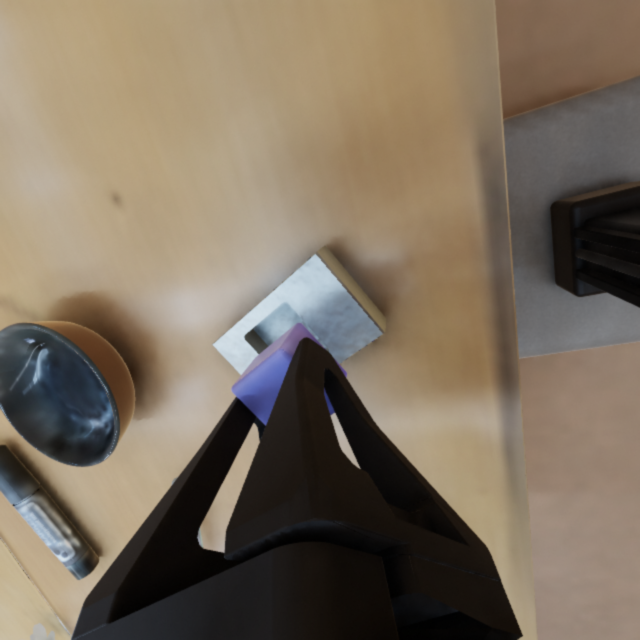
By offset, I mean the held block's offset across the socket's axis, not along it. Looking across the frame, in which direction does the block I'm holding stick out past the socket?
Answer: To the right.
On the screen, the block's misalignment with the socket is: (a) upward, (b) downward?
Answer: (b) downward
